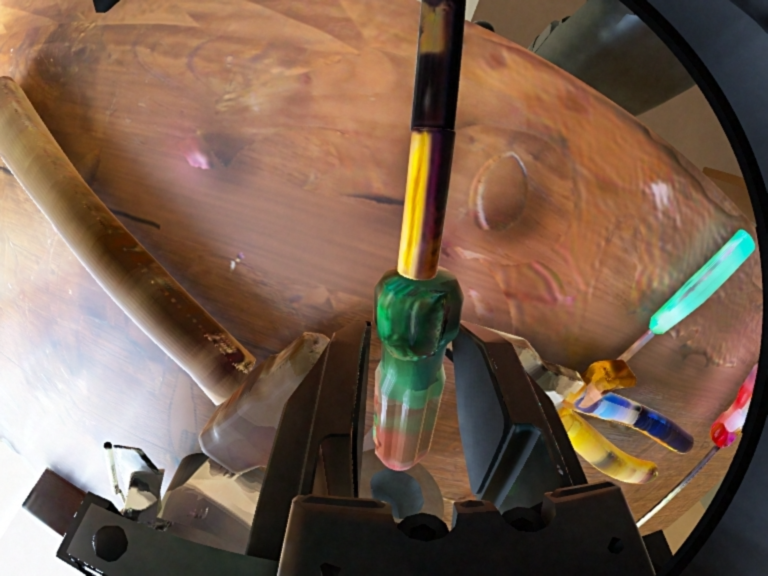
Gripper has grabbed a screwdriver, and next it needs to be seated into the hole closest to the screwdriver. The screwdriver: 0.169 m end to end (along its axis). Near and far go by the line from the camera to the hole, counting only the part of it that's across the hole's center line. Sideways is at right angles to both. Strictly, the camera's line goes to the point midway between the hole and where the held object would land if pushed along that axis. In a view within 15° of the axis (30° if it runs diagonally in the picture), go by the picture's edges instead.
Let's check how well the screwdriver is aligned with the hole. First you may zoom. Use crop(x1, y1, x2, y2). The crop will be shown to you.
crop(320, 286, 610, 576)
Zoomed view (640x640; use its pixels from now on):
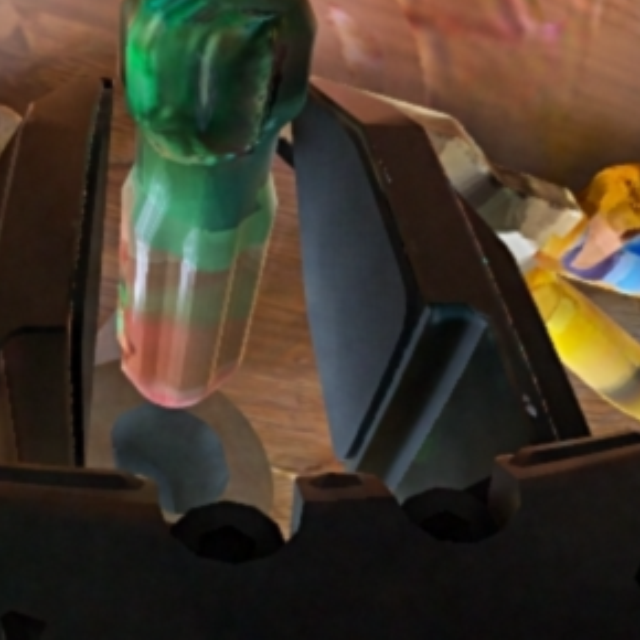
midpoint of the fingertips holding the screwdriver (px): (210, 91)
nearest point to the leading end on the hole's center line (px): (225, 405)
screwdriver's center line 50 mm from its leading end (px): (204, 178)
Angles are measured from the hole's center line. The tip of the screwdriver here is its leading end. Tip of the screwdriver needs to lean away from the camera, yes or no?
No
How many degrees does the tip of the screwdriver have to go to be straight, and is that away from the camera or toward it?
17.6°, toward the camera
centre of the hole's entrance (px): (171, 455)
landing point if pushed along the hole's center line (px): (125, 427)
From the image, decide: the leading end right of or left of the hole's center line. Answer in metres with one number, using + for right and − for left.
-0.0108
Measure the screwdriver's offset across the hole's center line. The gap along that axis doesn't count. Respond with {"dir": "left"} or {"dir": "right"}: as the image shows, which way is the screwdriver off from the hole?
{"dir": "left"}
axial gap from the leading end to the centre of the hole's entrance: 0.0206 m
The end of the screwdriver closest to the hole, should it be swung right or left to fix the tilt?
It should be swung left.
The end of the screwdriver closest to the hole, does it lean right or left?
It leans right.
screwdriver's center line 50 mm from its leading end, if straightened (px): (334, 193)
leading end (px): (175, 375)
